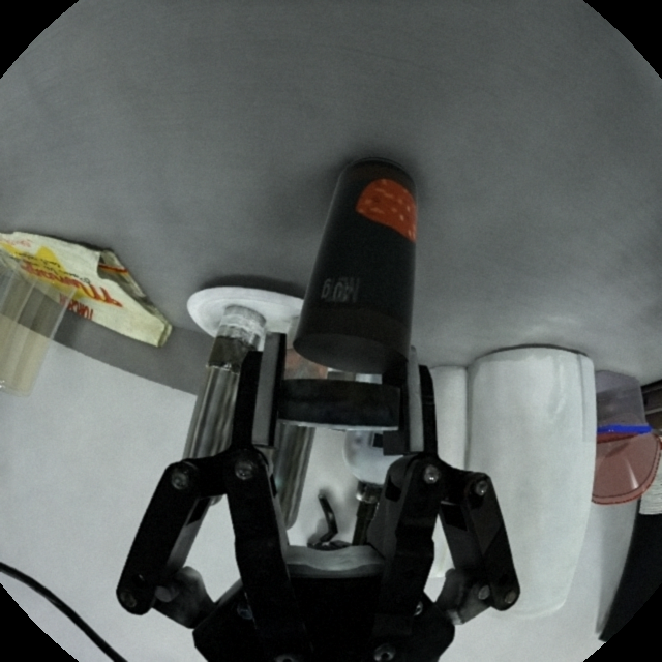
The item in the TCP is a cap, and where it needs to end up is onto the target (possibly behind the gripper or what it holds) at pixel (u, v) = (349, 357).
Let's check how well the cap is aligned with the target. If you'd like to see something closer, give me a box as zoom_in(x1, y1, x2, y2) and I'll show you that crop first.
zoom_in(190, 260, 440, 510)
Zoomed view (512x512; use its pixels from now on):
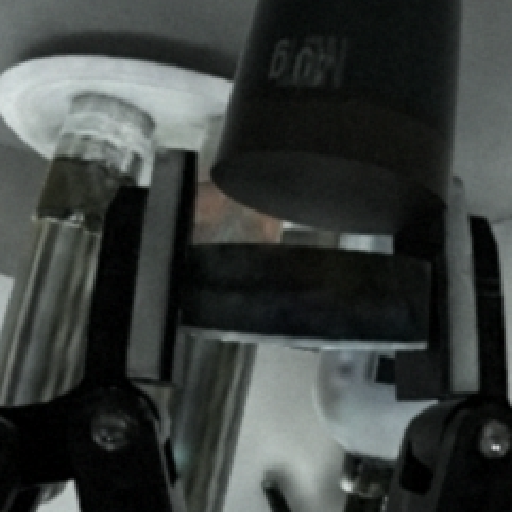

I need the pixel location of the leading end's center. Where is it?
[305, 261]

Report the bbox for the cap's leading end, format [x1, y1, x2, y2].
[180, 242, 430, 274]

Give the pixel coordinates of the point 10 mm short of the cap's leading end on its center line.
[301, 323]

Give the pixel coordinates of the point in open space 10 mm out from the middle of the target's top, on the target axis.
[316, 258]

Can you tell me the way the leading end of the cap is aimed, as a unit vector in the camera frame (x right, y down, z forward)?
[0.07, -0.95, 0.30]

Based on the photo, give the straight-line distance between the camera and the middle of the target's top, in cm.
9.8 cm

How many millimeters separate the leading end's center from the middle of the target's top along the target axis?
11 mm

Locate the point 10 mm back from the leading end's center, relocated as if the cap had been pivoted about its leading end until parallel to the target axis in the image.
[293, 322]

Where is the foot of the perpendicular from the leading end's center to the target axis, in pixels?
[315, 263]

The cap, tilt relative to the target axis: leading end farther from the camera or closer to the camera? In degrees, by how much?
5.1 degrees closer

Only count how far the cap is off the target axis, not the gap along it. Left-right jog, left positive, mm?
-2 mm

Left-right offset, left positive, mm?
2 mm

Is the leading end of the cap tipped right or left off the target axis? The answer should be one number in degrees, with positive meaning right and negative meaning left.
-6.9
